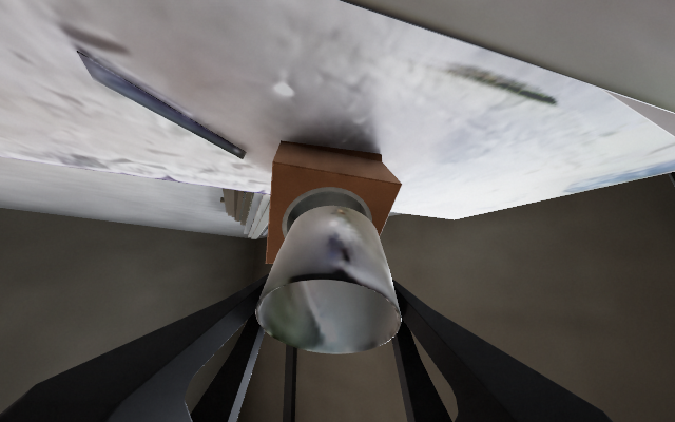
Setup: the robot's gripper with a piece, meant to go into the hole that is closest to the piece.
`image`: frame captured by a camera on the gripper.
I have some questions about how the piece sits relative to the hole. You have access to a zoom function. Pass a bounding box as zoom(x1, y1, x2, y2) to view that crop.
zoom(200, 60, 500, 360)
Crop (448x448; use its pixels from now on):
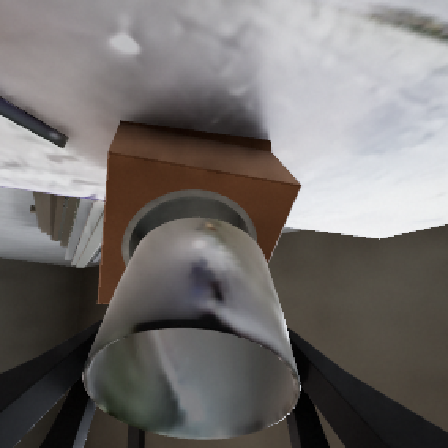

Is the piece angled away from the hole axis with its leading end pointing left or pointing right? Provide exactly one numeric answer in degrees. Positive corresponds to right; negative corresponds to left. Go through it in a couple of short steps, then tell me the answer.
Leading end at [200, 270]
50 mm back along its center line: [192, 385]
If it were straight, that would be at [218, 380]
The difference has a component of 26.7 px left
At about 3.32 px/mm, that's 26.7 / 3.32 = 8.0 mm
Its rear end leans asin(8.0 / 50) = 9° that way, so its leading end points right
Answer: 9

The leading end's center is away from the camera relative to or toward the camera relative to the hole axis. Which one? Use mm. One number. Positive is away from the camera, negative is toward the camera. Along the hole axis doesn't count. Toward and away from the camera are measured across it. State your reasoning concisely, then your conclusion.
Leading end at [200, 270], hole at [192, 251]
Gap along the axis ≈ 32.6 mm
Pushed straight in, it lands at [193, 229]
Its miss has a component of 20.8 px toward the camera
Scale that way ≈ 1.51 px/mm
Offset = 20.8 / 1.51 = 13.8 mm
Answer: -13.8

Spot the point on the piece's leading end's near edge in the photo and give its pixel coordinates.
[191, 215]

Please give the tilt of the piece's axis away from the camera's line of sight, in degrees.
44 degrees

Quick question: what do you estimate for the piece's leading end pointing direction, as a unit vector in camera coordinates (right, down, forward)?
[0.03, -0.58, 0.82]
